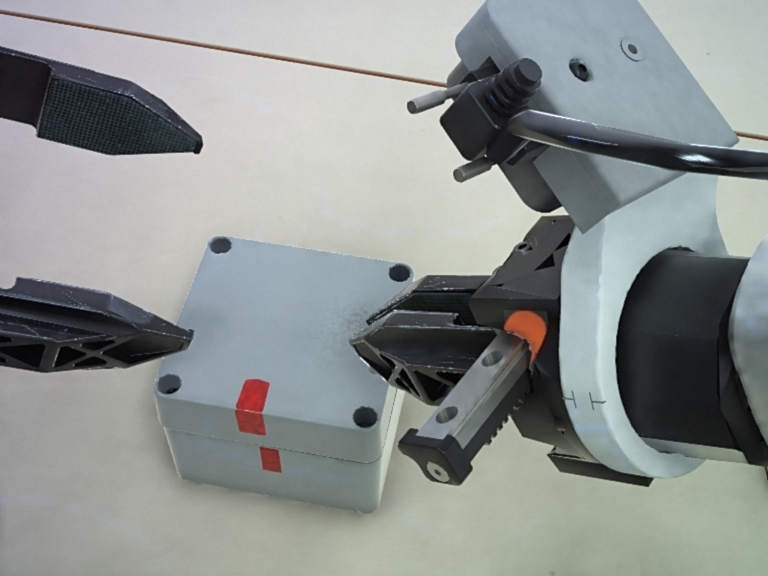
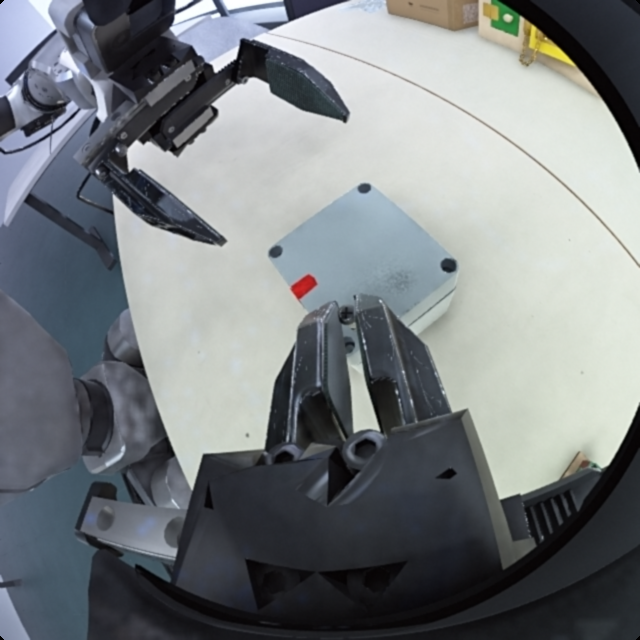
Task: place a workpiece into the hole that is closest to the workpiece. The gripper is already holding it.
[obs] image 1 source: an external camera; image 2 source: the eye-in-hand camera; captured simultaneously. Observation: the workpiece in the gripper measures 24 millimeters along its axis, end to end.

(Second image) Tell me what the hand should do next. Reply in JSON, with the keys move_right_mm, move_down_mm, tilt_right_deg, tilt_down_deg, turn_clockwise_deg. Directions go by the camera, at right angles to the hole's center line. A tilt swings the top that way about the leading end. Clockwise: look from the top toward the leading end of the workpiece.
{"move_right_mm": -7.5, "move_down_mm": 3.2, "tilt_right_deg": -1, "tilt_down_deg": -5, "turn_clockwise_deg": 0}

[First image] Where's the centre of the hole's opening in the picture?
(365, 416)

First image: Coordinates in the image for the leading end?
(374, 370)

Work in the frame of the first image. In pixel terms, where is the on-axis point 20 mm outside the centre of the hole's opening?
(364, 382)

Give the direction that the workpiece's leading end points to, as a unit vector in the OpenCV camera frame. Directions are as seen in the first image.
[-0.08, 0.58, 0.81]

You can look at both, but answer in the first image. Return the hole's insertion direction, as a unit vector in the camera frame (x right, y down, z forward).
[-0.01, 0.63, 0.78]

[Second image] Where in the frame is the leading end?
(356, 327)

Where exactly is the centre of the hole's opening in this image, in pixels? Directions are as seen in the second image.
(346, 345)

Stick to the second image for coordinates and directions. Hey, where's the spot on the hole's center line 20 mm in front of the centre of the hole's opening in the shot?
(336, 333)

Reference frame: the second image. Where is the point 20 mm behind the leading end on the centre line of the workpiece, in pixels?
(348, 315)

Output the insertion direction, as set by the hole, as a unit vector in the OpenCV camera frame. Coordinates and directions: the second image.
[0.26, 0.30, 0.91]

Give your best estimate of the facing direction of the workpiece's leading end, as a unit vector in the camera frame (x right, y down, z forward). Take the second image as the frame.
[0.25, 0.22, 0.94]

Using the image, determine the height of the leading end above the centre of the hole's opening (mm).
16.3 mm

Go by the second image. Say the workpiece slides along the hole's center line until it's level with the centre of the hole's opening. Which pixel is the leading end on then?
(362, 337)

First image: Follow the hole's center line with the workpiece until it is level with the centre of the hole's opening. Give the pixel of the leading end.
(374, 397)
